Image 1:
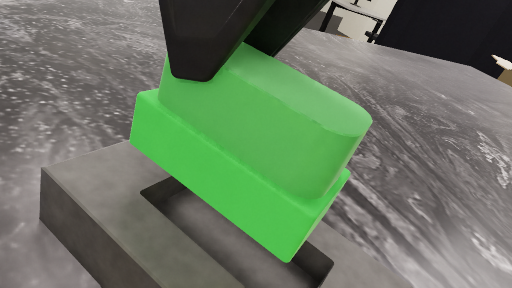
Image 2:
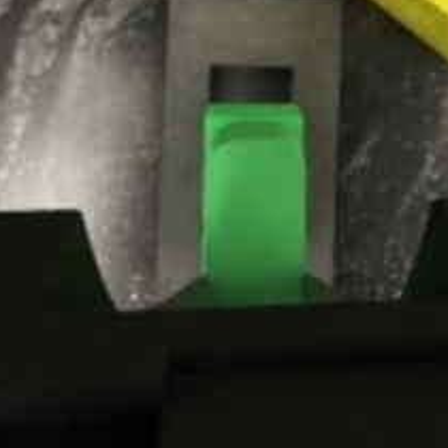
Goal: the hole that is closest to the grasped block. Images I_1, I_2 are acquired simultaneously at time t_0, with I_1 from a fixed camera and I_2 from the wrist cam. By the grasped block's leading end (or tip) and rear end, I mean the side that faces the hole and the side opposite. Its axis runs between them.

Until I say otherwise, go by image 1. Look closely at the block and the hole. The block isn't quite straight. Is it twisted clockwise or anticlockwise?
anticlockwise

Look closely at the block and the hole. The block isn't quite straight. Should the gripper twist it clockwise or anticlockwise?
clockwise

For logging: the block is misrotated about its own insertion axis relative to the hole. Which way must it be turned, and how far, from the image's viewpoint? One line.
clockwise 2 degrees

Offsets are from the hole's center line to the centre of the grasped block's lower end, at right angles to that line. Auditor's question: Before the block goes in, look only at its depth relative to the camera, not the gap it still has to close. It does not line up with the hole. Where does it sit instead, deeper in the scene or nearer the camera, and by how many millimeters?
Deeper in the scene, 2.5 mm

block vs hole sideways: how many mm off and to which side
9.8 mm, left

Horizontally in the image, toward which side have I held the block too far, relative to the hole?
The left.
